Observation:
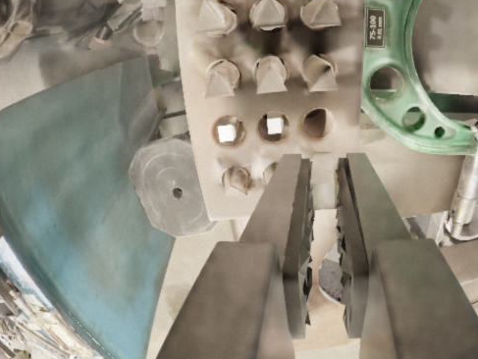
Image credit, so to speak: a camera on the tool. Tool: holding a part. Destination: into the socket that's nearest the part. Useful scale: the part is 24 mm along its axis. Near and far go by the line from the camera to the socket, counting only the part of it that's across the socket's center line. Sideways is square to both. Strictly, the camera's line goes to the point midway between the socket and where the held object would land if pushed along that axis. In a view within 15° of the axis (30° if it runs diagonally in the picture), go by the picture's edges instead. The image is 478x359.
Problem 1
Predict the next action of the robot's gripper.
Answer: Swing the part's rear end 6 deg to the right and 11 deg away from the viewer, pivoting on its leading end. Move the part 4.0 mm to the right. Then slide it straight in.
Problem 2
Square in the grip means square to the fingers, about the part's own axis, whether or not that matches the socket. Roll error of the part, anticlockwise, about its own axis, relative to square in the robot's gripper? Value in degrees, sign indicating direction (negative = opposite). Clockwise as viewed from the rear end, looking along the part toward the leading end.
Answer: 0
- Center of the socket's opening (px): (319, 124)
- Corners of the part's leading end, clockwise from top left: (313, 151), (334, 151), (334, 171), (314, 171)
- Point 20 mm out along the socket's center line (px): (330, 143)
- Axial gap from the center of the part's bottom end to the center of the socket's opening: 29.3 mm
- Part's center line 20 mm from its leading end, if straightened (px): (340, 199)
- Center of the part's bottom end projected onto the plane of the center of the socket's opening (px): (309, 129)
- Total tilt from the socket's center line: 13 deg
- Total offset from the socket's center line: 4.0 mm
